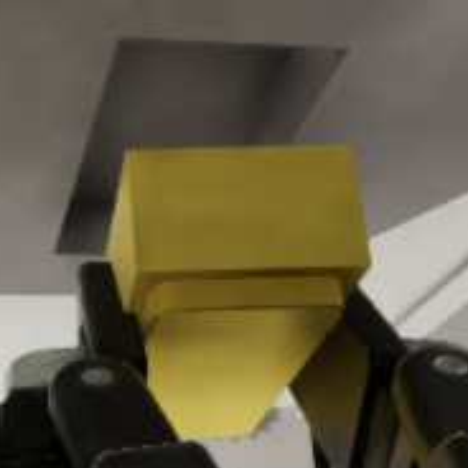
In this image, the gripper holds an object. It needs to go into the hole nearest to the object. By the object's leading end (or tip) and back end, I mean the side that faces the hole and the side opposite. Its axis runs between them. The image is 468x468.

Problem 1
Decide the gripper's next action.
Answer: Roll the object 6° clockwise, as seen from its back end. Shift the object 2.1 mm left and 5.5 mm farther from the camera. Then slide it straight in.
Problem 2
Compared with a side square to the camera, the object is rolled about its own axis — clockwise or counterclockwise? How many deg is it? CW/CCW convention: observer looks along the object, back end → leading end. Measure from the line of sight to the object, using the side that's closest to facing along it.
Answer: Clockwise, 13°
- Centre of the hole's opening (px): (176, 169)
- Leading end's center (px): (197, 256)
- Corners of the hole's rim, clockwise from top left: (118, 37), (350, 48), (215, 258), (53, 254)
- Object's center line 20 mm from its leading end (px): (208, 363)
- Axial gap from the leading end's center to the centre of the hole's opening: 21.1 mm
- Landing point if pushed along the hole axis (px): (186, 150)
